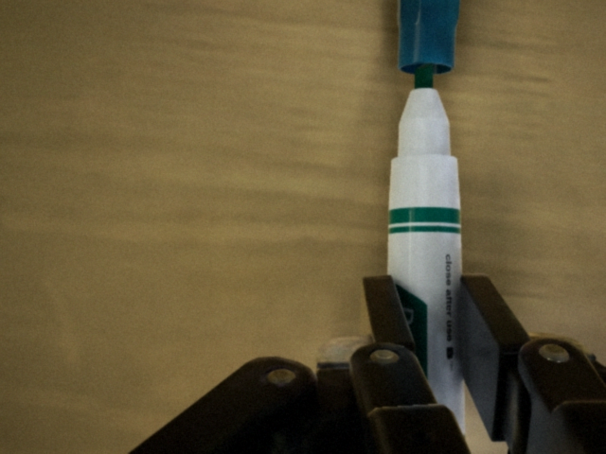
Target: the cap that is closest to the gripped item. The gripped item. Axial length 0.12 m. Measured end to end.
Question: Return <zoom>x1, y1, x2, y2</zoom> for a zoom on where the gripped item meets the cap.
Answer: <zoom>380, 0, 560, 180</zoom>
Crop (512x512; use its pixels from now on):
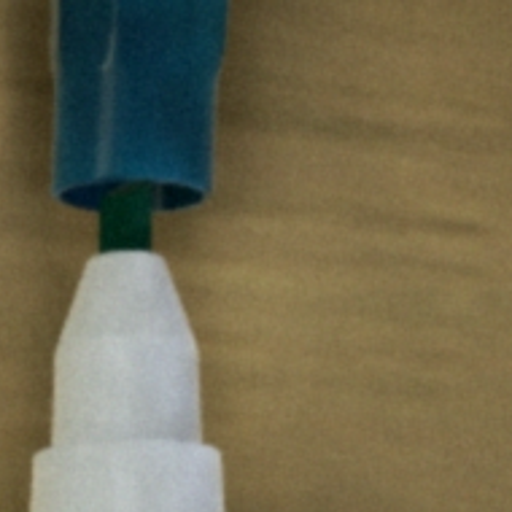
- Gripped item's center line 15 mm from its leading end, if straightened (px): (123, 350)
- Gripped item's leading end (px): (129, 177)
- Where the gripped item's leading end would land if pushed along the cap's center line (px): (130, 171)
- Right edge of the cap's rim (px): (204, 196)
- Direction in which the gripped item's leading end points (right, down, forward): [0.01, -1.00, 0.09]

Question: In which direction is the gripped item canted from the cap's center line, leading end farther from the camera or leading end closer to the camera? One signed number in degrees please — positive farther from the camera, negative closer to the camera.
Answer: +5

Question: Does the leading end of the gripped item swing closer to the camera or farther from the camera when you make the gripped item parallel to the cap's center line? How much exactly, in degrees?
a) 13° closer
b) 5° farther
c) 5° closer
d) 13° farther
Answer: c

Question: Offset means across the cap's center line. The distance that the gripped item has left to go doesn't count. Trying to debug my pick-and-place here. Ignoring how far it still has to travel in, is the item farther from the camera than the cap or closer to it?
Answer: Closer

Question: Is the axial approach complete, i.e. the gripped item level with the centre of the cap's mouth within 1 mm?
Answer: Yes
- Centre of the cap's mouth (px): (131, 196)

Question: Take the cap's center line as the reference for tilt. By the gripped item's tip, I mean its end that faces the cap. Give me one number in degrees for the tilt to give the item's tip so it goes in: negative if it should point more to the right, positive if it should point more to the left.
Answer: -2°

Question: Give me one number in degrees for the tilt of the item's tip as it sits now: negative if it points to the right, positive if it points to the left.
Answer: +2°
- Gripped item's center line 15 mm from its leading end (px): (130, 348)

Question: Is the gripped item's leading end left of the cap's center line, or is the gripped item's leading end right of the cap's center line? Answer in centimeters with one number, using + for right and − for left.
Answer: 0.0
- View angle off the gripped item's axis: 72°
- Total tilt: 5°
